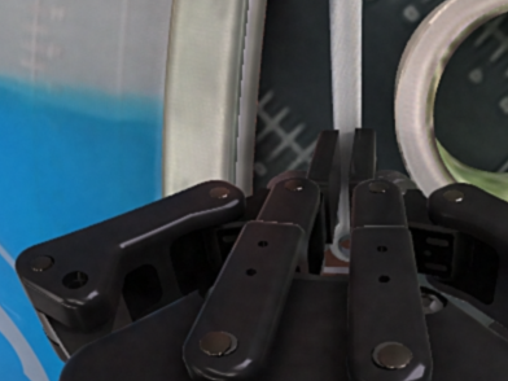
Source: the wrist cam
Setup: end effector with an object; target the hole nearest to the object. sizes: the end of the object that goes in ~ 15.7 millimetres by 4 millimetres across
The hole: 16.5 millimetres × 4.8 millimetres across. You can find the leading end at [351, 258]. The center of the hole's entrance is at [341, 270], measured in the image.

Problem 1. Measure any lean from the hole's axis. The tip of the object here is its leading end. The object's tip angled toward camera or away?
away
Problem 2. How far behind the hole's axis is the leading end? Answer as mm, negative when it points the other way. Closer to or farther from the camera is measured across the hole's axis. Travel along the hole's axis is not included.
-11
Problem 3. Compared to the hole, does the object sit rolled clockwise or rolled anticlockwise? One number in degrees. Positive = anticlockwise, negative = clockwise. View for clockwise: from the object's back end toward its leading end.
+3
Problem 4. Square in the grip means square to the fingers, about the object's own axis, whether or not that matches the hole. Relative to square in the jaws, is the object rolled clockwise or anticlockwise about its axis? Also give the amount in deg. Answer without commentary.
Anticlockwise, 2 degrees
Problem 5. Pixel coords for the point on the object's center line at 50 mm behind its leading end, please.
[347, 142]
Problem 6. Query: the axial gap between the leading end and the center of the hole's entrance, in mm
11 mm
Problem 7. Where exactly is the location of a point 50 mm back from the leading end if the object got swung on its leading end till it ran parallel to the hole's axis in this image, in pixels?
[347, 134]
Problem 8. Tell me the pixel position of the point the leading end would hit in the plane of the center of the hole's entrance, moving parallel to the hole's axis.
[352, 282]
